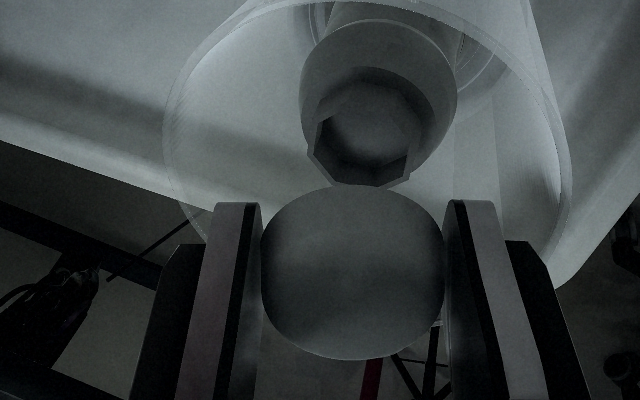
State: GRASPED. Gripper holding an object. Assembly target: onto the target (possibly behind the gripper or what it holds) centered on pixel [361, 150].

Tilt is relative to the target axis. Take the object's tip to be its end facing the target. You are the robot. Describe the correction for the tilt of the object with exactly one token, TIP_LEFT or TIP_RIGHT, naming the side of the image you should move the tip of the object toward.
TIP_RIGHT
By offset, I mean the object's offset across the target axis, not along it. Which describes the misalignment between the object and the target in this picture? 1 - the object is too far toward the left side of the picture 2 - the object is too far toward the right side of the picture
2
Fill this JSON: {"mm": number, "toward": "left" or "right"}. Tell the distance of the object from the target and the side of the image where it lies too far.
{"mm": 3.6, "toward": "right"}
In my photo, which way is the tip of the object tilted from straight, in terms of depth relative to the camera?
Away from the camera
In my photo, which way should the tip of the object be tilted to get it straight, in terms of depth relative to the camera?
Toward the camera
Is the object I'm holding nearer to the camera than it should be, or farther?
It's nearer than it should be.
